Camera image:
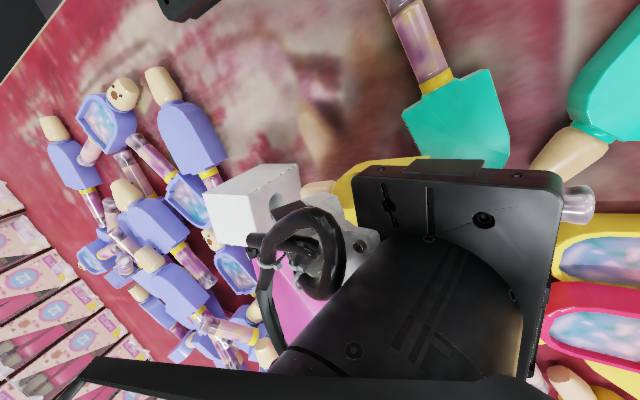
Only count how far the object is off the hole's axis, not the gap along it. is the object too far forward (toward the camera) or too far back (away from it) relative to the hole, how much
too far back, 17 mm

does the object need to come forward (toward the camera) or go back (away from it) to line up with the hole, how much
forward, 17 mm

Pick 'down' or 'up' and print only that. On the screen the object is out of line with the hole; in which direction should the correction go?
down

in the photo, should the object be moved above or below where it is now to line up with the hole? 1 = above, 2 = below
2

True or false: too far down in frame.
False

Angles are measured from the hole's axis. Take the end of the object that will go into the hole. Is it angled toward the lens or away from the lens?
Away from the lens
